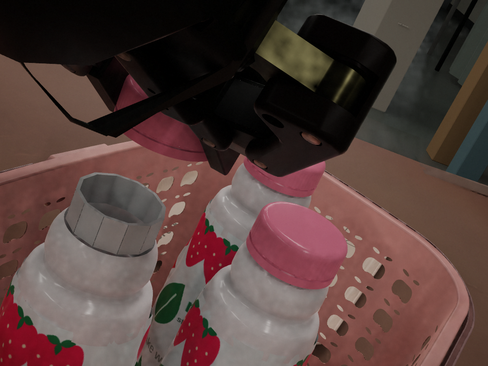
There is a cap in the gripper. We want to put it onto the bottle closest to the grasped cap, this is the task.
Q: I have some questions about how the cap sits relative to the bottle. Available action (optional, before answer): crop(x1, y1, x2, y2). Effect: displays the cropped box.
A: crop(0, 50, 230, 280)
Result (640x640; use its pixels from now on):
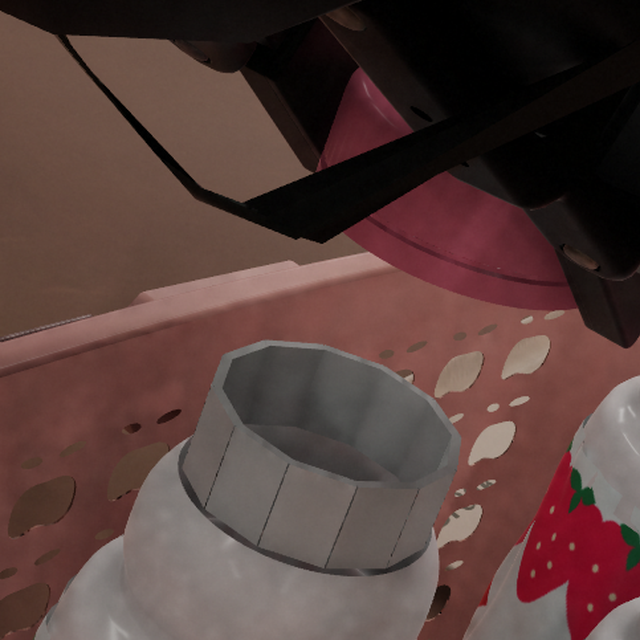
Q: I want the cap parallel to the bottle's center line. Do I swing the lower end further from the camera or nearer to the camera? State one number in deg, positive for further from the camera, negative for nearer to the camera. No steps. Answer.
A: 1.0
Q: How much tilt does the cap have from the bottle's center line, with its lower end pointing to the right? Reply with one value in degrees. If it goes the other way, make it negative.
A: 0.8
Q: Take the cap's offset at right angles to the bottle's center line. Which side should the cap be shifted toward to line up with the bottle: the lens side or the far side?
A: the lens side
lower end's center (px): (462, 229)
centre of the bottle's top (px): (339, 411)
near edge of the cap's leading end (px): (442, 288)
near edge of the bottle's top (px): (314, 472)
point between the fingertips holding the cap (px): (510, 196)
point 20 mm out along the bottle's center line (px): (388, 283)
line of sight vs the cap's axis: 68.1°
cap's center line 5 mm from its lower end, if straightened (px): (476, 196)
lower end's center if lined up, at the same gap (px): (410, 227)
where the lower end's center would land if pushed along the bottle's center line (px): (391, 409)
